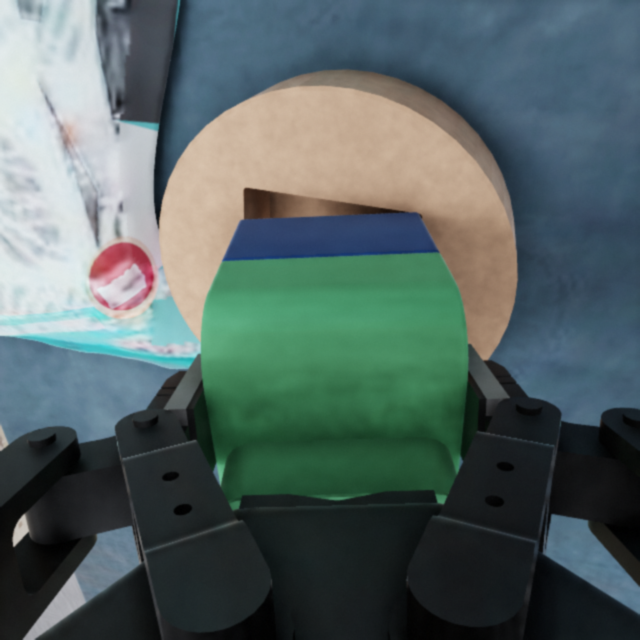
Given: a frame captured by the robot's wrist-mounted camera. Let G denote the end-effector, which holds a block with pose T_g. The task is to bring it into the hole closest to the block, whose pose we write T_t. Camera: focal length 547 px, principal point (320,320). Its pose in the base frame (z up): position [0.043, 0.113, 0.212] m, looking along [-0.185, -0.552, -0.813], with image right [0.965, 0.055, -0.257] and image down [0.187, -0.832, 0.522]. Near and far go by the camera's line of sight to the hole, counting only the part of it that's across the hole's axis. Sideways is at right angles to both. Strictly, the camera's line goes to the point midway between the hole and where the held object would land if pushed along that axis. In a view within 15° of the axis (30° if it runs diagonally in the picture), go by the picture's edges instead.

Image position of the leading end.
(331,296)
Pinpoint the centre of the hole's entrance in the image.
(324,280)
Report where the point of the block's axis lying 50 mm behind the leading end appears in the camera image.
(334,371)
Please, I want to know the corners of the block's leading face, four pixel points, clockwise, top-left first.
(238,218), (419,211), (413,364), (256,370)
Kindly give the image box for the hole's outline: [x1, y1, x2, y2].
[243, 187, 422, 364]
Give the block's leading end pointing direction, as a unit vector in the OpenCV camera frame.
[0.00, -0.46, 0.89]
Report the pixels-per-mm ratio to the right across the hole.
2.6
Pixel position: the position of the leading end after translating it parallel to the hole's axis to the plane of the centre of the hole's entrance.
(338,283)
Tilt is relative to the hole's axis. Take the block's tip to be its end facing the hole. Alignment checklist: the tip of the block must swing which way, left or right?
right
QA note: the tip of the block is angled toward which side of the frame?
Left
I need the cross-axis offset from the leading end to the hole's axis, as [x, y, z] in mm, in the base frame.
[-5.2, 0.2, 0.0]
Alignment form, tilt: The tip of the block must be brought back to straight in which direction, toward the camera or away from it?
The tip must be brought back 10.6° toward the camera.
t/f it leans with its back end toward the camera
true
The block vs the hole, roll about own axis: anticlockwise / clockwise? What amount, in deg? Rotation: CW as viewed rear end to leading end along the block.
Anticlockwise, 6.5°
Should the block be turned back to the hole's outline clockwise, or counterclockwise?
clockwise
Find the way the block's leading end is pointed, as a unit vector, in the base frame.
[-0.25, -0.10, -0.96]
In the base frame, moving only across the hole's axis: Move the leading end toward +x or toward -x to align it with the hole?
-x
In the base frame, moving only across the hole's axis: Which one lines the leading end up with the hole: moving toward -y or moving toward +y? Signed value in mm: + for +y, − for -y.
0.2
